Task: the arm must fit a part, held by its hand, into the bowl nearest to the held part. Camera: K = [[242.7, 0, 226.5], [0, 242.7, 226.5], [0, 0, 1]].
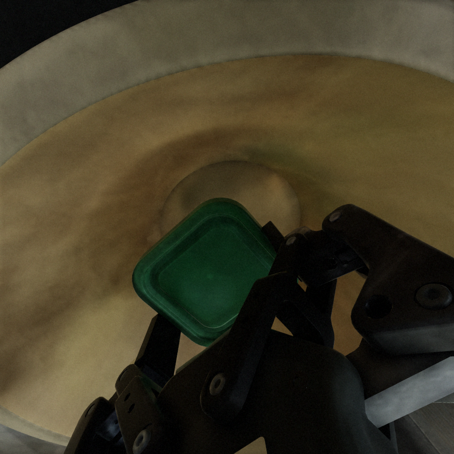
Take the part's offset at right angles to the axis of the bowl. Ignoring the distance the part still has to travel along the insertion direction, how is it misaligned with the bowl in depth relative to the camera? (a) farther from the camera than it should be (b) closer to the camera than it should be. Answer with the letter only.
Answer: b

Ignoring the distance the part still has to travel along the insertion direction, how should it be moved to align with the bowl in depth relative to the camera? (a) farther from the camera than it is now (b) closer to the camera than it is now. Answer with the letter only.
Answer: a

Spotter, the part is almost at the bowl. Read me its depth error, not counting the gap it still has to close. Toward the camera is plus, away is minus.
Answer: +29.6 mm

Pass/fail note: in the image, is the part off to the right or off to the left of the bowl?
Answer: Off to the left

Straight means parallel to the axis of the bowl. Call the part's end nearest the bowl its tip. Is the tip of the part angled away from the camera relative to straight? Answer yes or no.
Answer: yes

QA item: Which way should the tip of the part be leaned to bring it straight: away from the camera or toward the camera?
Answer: The tip should be leaned 14.6° toward the camera.
